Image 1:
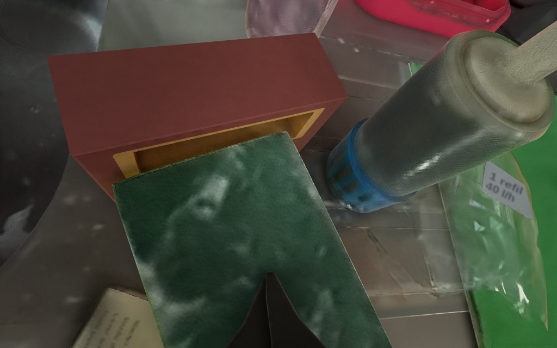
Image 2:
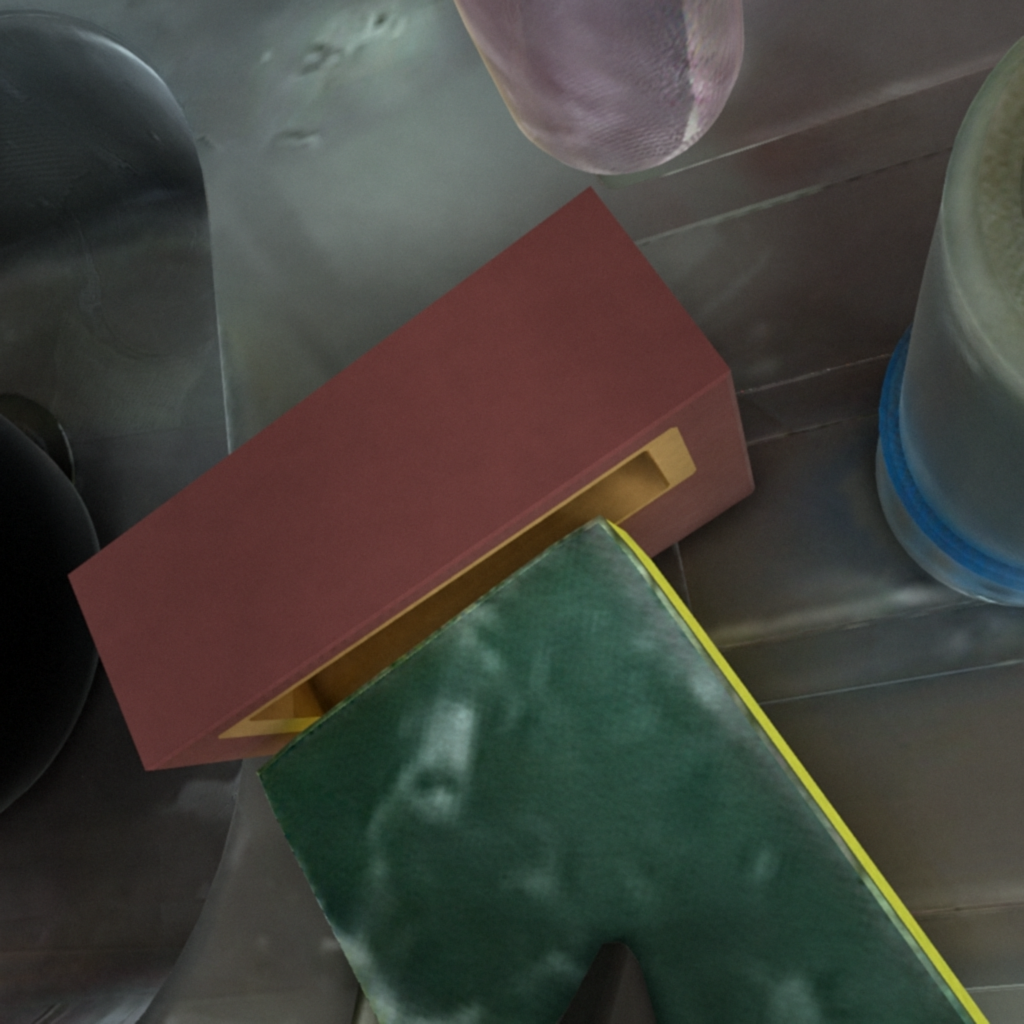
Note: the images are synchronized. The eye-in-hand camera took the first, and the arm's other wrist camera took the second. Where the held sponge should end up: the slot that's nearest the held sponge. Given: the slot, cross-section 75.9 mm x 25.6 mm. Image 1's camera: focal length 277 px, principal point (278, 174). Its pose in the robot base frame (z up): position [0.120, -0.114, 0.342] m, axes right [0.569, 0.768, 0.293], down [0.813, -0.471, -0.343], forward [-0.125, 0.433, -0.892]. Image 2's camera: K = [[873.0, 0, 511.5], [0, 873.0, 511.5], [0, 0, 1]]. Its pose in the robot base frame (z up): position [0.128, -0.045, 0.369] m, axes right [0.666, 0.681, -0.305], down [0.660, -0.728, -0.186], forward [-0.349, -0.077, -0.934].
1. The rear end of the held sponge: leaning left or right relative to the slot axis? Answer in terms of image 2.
right

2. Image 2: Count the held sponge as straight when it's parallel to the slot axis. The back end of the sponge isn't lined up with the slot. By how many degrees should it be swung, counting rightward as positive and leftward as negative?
-2.7°

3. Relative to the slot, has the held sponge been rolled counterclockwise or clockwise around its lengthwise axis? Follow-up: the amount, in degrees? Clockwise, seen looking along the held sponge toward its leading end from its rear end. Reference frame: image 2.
counterclockwise, 1.6 degrees

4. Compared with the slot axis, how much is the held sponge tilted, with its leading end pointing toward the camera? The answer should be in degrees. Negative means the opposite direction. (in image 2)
0.8

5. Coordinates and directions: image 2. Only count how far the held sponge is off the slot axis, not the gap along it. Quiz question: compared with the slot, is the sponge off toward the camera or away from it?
Away from it
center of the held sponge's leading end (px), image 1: (207, 161)
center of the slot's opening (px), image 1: (230, 143)
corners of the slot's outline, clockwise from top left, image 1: (129, 152), (315, 111), (295, 137), (141, 177)
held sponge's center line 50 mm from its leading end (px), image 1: (251, 268)
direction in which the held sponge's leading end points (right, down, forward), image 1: [-0.41, -0.90, 0.18]
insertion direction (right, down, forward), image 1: [-0.38, -0.90, 0.22]
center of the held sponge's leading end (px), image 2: (443, 643)
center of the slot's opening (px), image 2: (467, 598)
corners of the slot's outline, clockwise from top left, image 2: (245, 721), (647, 448), (671, 485), (327, 716)
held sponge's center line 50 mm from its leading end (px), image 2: (604, 906)
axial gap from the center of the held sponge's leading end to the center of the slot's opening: 1.8 mm
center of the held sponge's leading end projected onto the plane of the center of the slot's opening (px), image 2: (438, 634)
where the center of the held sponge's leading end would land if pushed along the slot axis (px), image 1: (206, 157)

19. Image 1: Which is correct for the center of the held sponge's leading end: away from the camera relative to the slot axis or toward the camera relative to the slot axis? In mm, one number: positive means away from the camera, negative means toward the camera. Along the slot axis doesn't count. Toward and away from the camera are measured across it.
6.3

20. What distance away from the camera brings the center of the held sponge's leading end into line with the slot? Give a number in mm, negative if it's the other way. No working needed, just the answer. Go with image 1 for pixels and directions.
-6.3
